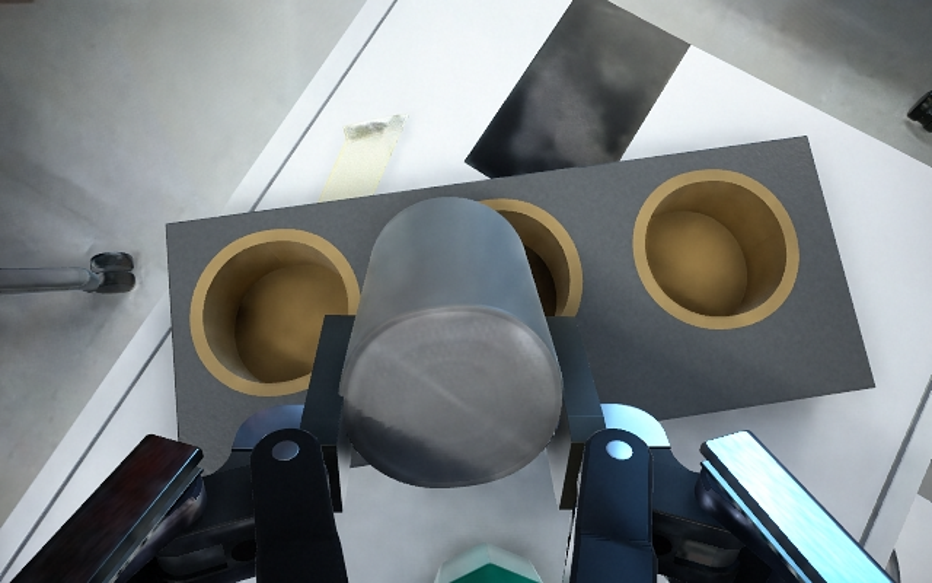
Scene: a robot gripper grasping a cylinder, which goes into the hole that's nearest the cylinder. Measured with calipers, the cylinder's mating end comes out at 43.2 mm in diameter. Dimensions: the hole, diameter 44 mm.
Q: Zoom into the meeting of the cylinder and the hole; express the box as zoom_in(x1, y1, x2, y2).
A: zoom_in(180, 0, 700, 520)
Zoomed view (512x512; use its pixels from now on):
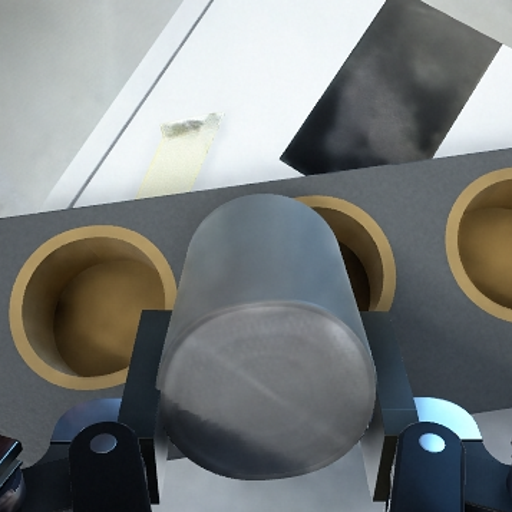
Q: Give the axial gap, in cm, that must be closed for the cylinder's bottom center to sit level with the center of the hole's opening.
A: Can't tell exactly from nearly end-on: roughly 1.1 to 3.3 cm. A side view would help.
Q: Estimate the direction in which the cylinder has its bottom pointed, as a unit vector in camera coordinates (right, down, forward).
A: [-0.03, -0.45, 0.89]
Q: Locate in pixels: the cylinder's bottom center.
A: [264, 266]
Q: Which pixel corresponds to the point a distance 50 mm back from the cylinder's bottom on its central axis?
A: [266, 365]
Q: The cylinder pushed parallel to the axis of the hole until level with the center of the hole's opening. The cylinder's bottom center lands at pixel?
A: [265, 284]
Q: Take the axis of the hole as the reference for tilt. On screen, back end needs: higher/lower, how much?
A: Higher, 38.7°
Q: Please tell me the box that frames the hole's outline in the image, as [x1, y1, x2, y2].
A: [242, 207, 383, 343]
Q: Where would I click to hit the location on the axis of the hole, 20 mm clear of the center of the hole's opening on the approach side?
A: [316, 257]
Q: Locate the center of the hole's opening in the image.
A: [313, 273]
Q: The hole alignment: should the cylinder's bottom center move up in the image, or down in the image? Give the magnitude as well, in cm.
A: Up, 0.3 cm
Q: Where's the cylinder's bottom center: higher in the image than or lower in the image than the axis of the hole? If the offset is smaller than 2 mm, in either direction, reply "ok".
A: Lower
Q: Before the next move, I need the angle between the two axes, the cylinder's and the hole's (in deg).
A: 38.8°
